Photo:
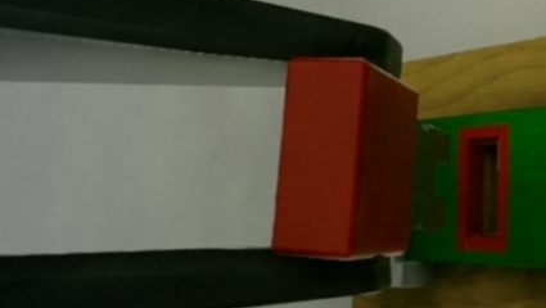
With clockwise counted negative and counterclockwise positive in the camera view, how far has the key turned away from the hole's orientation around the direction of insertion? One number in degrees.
-3°
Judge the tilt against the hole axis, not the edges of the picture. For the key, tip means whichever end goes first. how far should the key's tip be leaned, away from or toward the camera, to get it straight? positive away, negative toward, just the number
-27°
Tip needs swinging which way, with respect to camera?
Toward the camera.
